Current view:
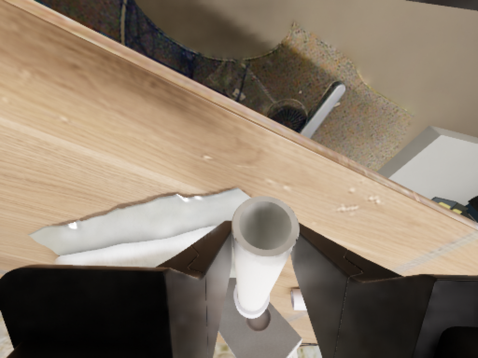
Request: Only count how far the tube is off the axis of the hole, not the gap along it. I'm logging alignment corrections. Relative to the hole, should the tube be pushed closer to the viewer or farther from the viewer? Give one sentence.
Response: It should be pushed farther from the viewer.
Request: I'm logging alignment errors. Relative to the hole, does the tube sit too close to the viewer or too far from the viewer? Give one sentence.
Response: It sits too close to the viewer.
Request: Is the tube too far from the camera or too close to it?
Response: Too close to the camera, by 11.5 mm.
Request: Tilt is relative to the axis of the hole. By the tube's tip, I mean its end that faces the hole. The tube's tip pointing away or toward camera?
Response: away
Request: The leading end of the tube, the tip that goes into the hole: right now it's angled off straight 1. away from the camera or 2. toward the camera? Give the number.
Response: 1
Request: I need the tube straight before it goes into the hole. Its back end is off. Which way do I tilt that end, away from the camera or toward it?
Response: Away from the camera.
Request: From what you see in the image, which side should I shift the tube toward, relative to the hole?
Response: The right
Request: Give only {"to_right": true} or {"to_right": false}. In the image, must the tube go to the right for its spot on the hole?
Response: {"to_right": true}
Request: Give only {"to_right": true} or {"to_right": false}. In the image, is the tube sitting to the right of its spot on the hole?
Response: {"to_right": false}
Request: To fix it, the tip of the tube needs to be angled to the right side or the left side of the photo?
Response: It needs to be angled to the right side.
